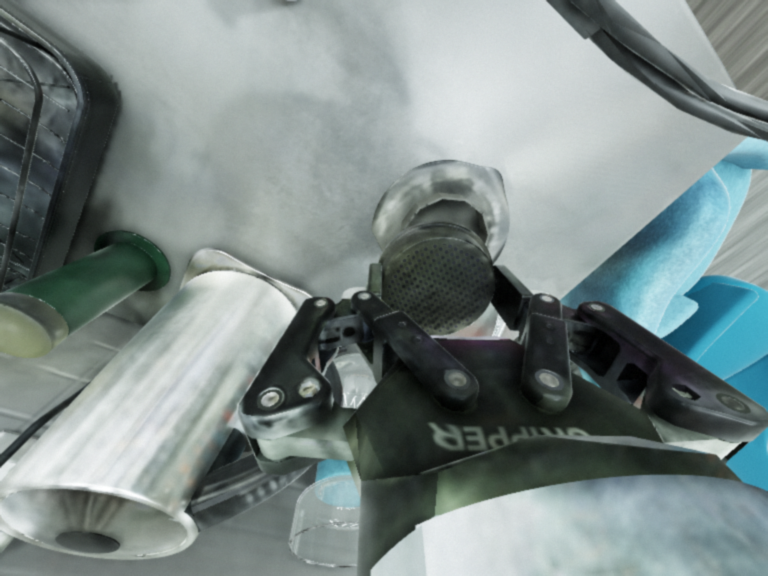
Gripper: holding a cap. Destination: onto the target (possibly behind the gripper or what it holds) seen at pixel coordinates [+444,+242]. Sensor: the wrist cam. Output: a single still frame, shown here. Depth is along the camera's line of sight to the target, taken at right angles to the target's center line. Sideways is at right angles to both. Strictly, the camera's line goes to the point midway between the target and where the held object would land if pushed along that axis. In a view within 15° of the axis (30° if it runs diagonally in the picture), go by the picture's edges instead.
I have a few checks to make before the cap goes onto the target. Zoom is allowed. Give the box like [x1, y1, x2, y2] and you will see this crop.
[280, 100, 530, 350]
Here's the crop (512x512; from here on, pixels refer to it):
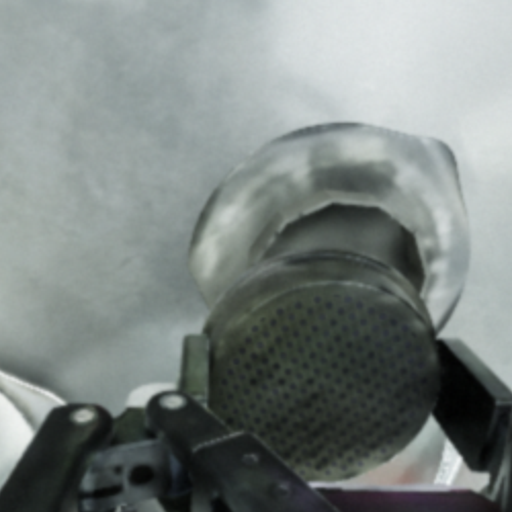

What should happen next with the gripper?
Shift the cap 18 mm to the right and 5 mm toward the viewer. Then slide it straight on.
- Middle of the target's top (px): [337, 291]
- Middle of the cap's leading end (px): [312, 363]
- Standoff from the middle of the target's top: 27 mm
